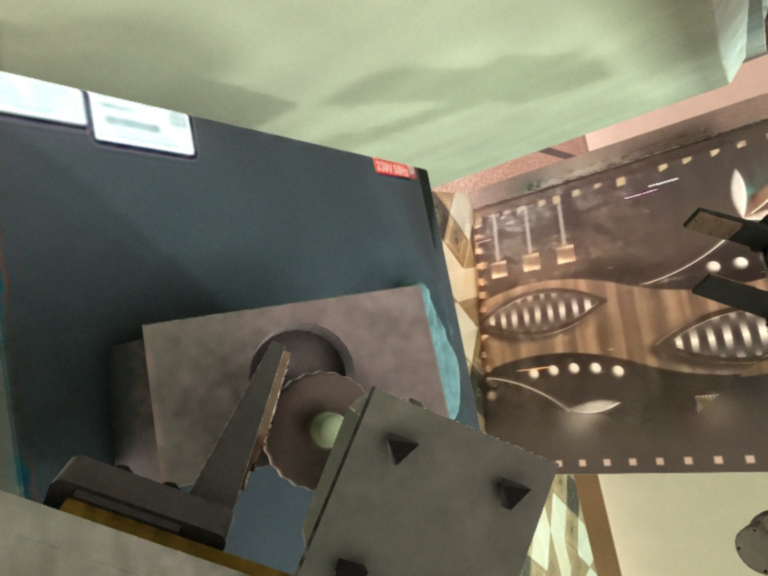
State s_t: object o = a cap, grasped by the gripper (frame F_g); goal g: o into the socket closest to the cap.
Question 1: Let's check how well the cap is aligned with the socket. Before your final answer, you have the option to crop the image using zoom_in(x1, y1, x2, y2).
zoom_in(130, 206, 500, 576)
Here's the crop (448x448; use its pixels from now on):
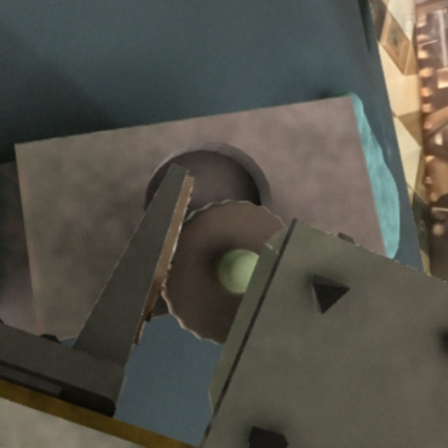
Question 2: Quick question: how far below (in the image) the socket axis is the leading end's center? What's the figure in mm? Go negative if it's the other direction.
18.5
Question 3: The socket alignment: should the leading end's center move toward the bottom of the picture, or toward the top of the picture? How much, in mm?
18.5 mm up
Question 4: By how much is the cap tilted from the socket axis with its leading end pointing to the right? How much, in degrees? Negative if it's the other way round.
-0.5
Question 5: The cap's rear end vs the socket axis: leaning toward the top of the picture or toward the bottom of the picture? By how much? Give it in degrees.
0.7° down
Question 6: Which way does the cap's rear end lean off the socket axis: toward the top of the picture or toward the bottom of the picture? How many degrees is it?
0.7° down
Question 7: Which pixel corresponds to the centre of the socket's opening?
[209, 204]
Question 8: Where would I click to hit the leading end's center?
[228, 270]
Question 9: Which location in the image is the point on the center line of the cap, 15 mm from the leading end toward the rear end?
[239, 270]
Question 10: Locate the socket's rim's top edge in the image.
[212, 141]
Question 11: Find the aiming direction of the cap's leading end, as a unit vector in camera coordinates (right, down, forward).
[-0.28, 0.23, 0.93]
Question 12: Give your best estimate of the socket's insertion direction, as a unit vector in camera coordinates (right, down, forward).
[-0.27, 0.24, 0.93]
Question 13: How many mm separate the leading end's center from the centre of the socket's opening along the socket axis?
Can't tell exactly when looking along the axis: probably 12 to 33 mm. A look from the side would settle it.
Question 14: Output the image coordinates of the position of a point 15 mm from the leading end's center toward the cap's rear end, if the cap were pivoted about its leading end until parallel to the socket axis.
[239, 270]
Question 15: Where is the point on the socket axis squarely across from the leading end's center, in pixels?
[217, 198]
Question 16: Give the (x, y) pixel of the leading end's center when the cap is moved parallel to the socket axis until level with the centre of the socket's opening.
[219, 270]
